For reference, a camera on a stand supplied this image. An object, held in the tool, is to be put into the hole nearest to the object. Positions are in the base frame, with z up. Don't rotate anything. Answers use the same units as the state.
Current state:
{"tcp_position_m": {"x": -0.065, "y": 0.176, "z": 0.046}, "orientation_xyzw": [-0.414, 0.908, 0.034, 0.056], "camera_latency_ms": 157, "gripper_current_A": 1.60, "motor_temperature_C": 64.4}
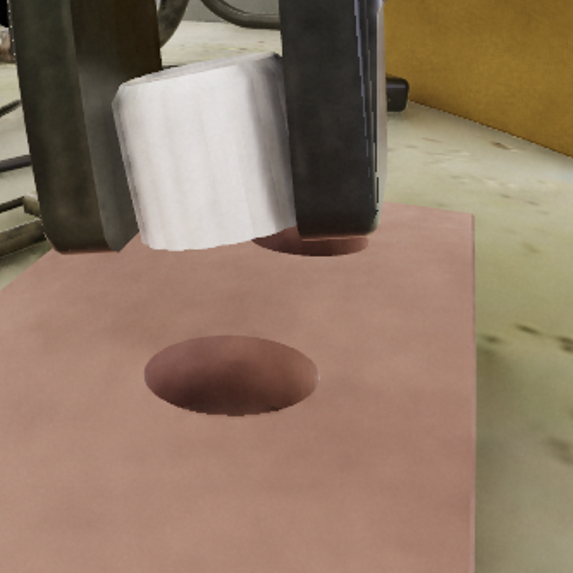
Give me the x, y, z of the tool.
{"x": -0.065, "y": 0.176, "z": 0.046}
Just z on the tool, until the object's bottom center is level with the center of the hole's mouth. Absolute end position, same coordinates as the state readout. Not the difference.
{"x": -0.065, "y": 0.176, "z": 0.028}
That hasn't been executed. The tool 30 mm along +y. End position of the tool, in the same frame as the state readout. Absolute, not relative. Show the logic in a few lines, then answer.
Now at {"x": -0.065, "y": 0.176, "z": 0.046}
Move by {"x": 0.000, "y": 0.030, "z": 0.000}
x: -0.065 + 0.000 = -0.065
y: 0.176 + 0.030 = 0.206
z: 0.046 + 0.000 = 0.046
So: {"x": -0.065, "y": 0.206, "z": 0.046}
